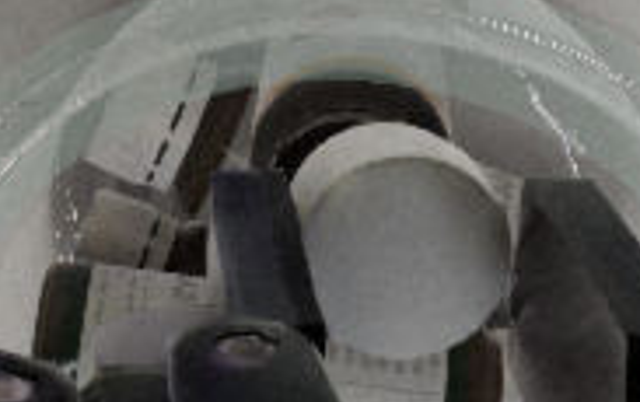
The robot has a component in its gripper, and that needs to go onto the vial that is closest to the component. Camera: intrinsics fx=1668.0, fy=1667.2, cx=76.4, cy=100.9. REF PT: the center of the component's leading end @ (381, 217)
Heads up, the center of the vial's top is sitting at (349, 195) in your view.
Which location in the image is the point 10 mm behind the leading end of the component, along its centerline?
(397, 248)
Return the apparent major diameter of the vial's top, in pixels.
163 px
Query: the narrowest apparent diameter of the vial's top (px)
146 px
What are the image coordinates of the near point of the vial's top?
(349, 119)
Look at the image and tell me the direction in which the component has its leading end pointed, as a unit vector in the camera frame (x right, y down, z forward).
[0.02, -0.24, 0.97]
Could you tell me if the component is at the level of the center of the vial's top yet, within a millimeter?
no
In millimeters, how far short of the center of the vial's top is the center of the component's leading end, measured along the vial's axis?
13.4 mm
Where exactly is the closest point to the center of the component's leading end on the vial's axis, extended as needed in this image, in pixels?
(347, 245)
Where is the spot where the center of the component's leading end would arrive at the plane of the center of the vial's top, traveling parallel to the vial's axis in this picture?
(380, 168)
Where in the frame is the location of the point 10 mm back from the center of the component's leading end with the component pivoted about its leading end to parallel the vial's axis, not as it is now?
(382, 258)
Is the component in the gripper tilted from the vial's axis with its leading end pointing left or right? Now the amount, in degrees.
left, 8°
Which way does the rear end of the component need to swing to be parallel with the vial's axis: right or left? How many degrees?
left, 8°
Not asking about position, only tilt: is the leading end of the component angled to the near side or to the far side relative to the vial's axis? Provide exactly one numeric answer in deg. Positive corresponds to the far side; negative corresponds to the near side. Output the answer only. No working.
6
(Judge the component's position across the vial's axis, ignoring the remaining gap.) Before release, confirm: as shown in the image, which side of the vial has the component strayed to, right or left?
Right
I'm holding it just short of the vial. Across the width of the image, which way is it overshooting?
To the right.
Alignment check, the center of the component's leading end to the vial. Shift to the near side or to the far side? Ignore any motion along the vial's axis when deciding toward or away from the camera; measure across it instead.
far side
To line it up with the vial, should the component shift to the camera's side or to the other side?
the other side
